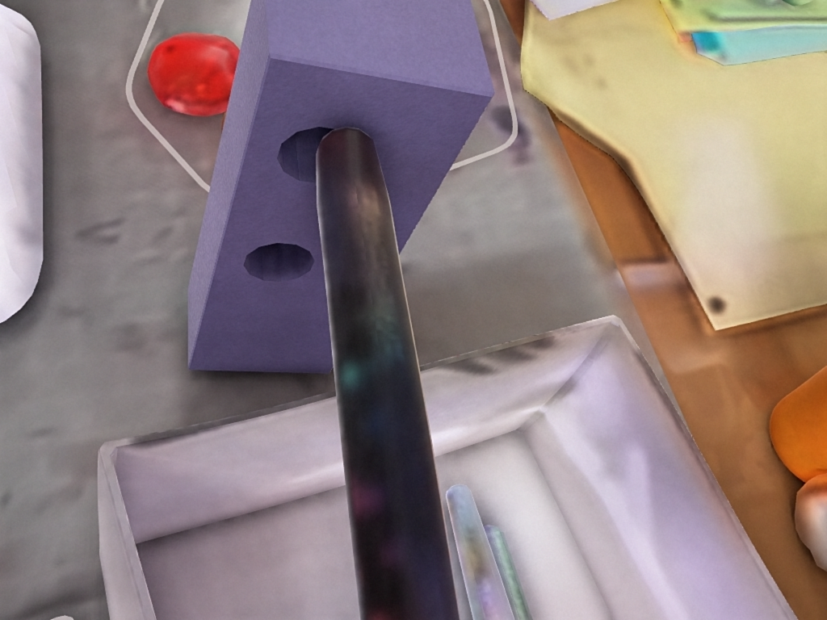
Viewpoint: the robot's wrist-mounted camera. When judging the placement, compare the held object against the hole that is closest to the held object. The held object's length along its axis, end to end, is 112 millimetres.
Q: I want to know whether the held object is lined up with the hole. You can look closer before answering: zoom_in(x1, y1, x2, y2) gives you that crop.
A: zoom_in(70, 0, 460, 390)
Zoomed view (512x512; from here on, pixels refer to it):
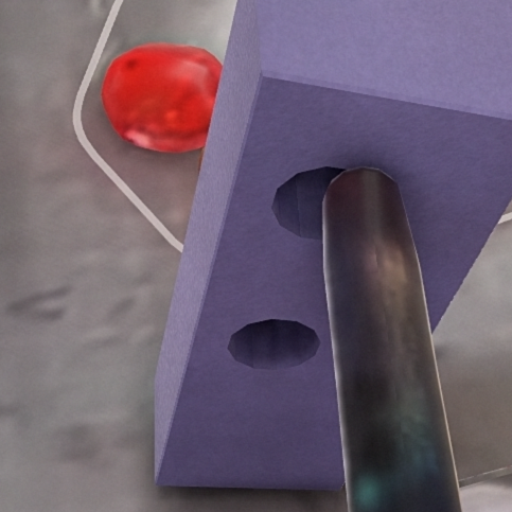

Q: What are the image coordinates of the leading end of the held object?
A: (360, 183)

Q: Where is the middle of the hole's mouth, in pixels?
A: (327, 205)

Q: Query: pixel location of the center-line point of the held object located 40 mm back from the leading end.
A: (399, 469)

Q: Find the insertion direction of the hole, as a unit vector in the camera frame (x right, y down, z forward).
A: [-0.14, -0.86, 0.49]

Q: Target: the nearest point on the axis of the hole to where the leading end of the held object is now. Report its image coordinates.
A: (328, 212)

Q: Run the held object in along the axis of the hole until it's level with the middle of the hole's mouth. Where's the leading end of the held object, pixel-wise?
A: (359, 176)

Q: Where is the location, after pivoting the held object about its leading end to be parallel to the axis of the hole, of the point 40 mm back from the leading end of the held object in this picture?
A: (397, 471)

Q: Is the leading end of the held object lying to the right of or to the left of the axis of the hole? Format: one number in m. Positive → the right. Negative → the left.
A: 0.0045

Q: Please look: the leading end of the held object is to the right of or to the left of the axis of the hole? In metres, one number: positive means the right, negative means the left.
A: 0.0045

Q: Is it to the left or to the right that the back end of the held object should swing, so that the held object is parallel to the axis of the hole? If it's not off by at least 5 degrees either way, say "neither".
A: neither

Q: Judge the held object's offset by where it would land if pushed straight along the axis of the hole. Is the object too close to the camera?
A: Yes.
